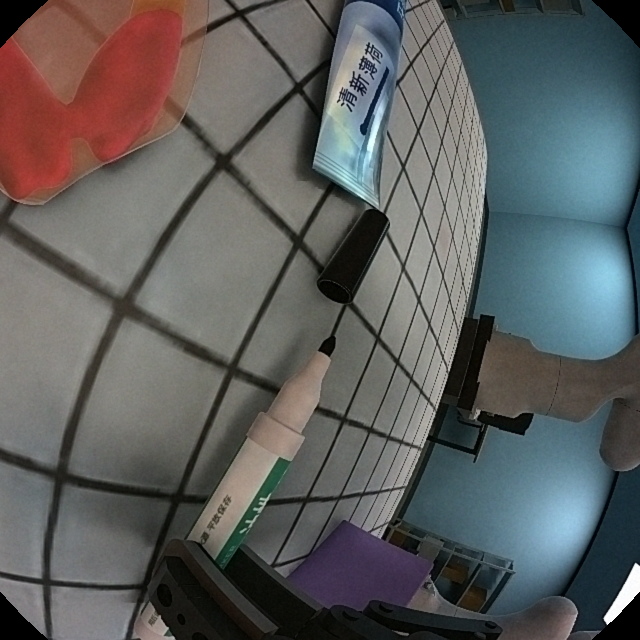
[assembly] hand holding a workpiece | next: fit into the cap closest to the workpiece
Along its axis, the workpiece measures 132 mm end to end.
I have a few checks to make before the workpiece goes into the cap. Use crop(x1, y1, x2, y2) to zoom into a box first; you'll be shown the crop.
crop(280, 240, 470, 430)
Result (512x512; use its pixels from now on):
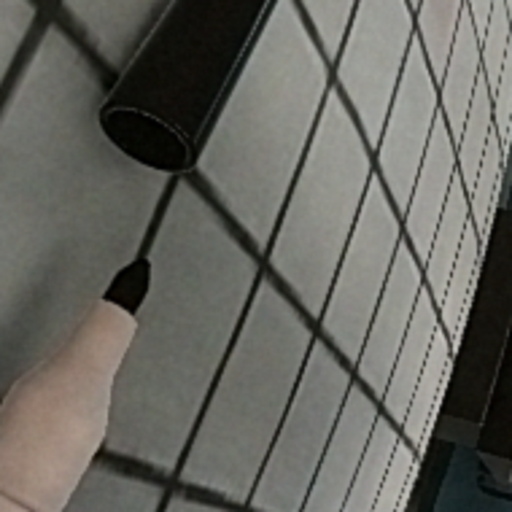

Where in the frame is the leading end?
[144, 260]

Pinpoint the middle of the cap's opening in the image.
[146, 139]

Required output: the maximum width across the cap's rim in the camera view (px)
89

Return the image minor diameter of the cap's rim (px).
41

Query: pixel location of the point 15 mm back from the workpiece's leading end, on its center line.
[81, 370]

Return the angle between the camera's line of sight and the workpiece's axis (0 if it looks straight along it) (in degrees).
71

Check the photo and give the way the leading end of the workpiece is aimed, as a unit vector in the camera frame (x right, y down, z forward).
[0.48, -0.80, 0.35]

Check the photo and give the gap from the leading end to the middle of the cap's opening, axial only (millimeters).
18

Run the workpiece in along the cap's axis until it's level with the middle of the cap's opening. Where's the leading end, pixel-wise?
[207, 144]

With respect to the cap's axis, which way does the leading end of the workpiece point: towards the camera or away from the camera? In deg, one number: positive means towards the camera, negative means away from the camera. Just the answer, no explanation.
1

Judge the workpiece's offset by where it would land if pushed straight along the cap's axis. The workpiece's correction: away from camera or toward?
Away from the camera.

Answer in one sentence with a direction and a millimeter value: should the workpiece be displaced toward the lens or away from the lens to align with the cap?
It should be displaced 7 mm away from the lens.
